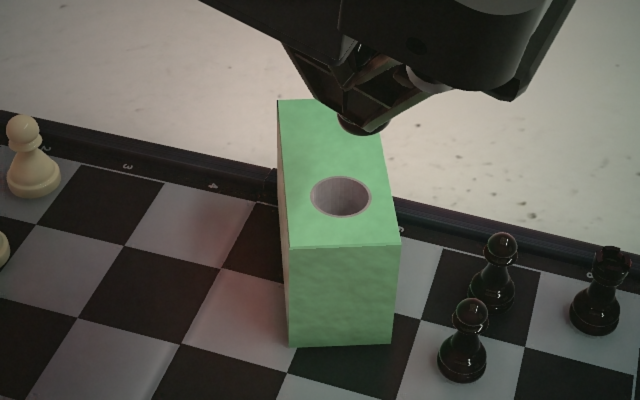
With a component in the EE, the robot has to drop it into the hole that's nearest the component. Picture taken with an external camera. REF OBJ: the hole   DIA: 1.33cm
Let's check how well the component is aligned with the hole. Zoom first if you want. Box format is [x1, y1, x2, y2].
[210, 0, 570, 360]
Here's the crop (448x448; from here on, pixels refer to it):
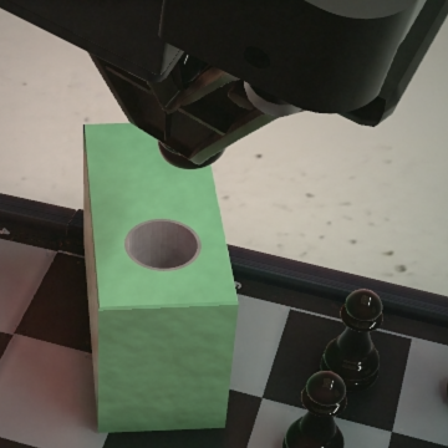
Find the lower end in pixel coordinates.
x=193, y=143
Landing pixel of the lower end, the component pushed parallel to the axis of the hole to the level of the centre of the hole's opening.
x=186, y=255
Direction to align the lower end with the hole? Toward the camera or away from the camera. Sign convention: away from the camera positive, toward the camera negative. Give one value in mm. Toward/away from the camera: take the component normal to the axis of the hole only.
2.8
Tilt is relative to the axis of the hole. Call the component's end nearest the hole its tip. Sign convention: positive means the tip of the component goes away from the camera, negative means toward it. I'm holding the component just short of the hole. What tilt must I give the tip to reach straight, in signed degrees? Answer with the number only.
-12
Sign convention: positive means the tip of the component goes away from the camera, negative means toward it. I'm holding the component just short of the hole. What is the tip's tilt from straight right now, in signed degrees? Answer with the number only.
12
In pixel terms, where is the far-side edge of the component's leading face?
x=193, y=117
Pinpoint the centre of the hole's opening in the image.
x=162, y=244
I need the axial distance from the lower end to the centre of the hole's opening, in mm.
26.9 mm
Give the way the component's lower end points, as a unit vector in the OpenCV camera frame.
[0.15, 0.57, 0.80]
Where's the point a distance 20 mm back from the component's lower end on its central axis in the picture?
x=179, y=64
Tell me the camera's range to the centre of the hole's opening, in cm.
23.9 cm
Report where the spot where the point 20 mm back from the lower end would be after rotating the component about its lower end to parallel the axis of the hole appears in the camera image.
x=200, y=47
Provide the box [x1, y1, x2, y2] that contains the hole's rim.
[128, 221, 197, 268]
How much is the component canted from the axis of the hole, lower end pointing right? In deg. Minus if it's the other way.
9
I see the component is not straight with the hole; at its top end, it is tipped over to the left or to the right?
It is tipped to the left.
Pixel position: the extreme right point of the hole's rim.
x=197, y=246
